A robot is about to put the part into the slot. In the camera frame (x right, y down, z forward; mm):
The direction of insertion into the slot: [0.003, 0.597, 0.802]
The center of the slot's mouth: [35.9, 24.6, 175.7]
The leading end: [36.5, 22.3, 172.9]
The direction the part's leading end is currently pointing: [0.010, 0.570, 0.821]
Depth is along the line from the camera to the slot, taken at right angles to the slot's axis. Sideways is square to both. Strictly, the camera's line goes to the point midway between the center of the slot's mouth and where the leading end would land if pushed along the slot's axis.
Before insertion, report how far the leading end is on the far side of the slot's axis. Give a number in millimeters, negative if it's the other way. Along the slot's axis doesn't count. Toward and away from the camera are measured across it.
+0.4
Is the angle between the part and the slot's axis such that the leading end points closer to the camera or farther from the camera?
farther
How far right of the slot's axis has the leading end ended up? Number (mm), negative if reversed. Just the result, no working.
+0.5
